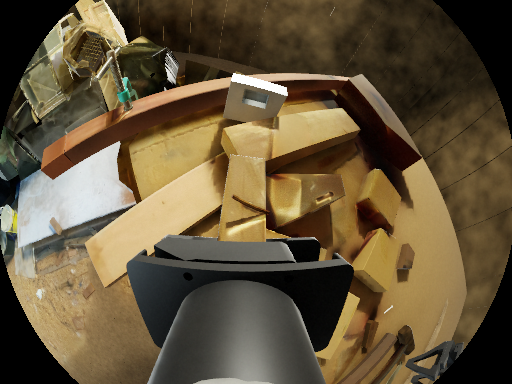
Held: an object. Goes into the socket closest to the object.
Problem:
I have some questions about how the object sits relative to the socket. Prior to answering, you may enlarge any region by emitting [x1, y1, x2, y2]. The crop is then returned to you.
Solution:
[140, 50, 370, 280]
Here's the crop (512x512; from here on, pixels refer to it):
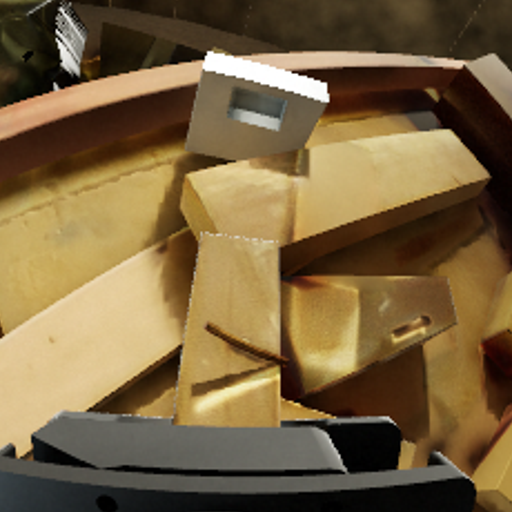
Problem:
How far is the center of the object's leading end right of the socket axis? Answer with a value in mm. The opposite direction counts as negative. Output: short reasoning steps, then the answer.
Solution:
Leading end at (240, 256), socket at (256, 109)
Gap along the axis ≈ 140.7 mm
Pushed straight in, it lands at (256, 109)
Its miss has a component of 0.2 px right
Scale that way ≈ 1.27 px/mm
Offset = 0.2 / 1.27 = 0.2 mm
So: 0.2
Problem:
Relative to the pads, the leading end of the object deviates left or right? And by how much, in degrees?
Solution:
Right, 4 deg
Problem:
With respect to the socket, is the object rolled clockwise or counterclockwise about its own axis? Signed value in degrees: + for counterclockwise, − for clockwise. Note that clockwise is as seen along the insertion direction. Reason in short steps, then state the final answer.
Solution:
Across its leading end, its midline runs from (201, 251) to (278, 261)
Matched to the socket, that would run from (202, 247) to (277, 265)
So it's rolled about 9° counterclockwise
So: 9
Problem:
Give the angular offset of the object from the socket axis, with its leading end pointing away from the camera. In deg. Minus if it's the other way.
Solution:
13
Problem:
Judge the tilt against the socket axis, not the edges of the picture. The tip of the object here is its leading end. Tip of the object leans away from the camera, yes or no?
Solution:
Yes
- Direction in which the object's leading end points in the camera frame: [0.04, -0.80, 0.59]
